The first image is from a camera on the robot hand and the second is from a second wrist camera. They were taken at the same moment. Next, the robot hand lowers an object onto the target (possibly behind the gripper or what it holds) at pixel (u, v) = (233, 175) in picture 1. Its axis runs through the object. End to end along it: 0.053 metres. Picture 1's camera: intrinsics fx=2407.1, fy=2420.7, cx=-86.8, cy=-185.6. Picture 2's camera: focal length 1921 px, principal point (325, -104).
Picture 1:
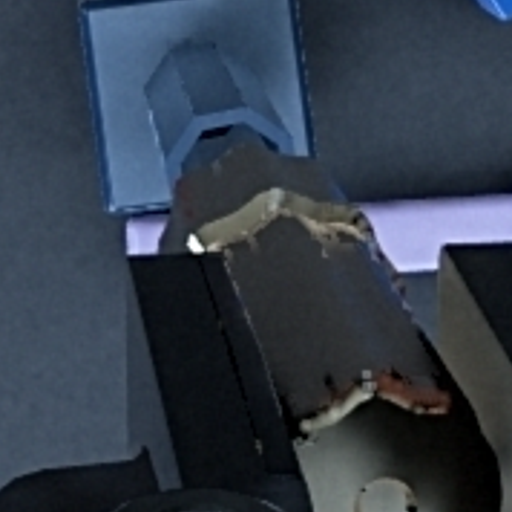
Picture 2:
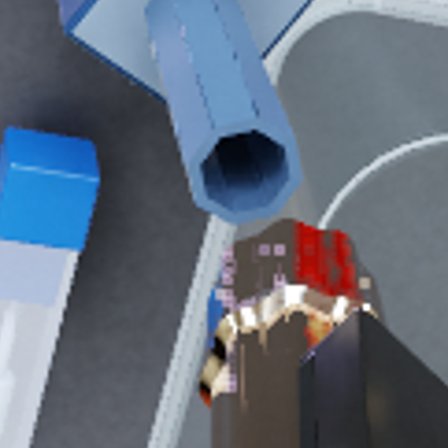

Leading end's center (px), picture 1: (255, 238)
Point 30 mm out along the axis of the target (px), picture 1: (260, 240)
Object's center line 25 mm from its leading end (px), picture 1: (307, 345)
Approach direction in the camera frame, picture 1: [0.05, -0.04, 1.00]
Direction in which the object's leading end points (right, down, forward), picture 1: [-0.01, -0.15, 0.99]
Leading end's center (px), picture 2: (292, 296)
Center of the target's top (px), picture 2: (245, 171)
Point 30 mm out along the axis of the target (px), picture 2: (291, 302)
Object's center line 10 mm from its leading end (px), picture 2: (297, 345)
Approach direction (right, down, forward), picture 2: [-0.19, -0.30, 0.94]
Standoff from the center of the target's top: 29.2 mm
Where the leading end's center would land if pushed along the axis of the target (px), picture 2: (248, 169)
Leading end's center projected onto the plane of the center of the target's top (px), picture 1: (229, 174)
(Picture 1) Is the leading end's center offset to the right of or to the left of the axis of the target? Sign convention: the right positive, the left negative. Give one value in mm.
-0.4
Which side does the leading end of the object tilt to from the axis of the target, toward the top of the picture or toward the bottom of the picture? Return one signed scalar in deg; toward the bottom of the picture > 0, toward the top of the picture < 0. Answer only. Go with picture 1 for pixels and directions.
-6
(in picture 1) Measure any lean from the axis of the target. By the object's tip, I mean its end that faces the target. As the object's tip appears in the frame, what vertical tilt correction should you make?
Tip tilted down
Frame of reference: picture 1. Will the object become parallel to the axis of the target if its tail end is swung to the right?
No
